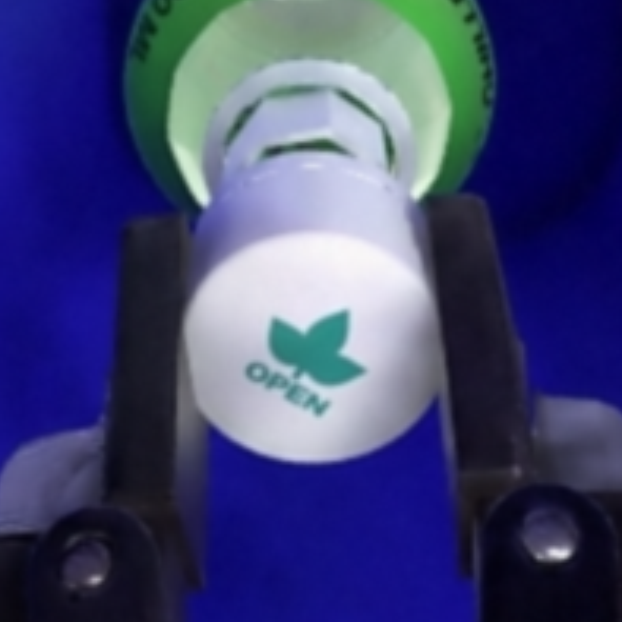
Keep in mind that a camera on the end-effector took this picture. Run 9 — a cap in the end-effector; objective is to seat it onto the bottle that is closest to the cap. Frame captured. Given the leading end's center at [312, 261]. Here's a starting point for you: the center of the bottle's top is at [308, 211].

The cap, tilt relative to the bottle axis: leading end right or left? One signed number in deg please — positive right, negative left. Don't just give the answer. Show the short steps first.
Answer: Leading end at [312, 261]
20 mm back along its center line: [312, 350]
If it were straight, that would be at [312, 340]
The difference has a component of 0.5 px left
At about 9.25 px/mm, that's 0.5 / 9.25 = 0.1 mm
Its back end leans asin(0.1 / 20) = 0° that way
Answer: 0
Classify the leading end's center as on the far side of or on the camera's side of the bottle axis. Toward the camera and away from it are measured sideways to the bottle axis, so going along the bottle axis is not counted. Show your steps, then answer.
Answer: Leading end at [312, 261], bottle at [308, 211]
Gap along the axis ≈ 20.2 mm
Pushed straight on, it lands at [311, 198]
Its miss has a component of 12.7 px towards the camera
Scale that way ≈ 6.76 px/mm
Offset = 12.7 / 6.76 = 1.9 mm
Answer: Camera's side
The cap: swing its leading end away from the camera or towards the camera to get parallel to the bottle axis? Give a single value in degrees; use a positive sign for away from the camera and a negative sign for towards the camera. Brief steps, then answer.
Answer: If it were straight, the cap would be seen about 25° from end-on
It's seen about 29° from end-on
Its back end leans 29 - 25 = 4° away from the camera, so its leading end points towards the camera
Answer: 4
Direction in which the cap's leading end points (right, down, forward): [0.03, -0.43, 0.90]
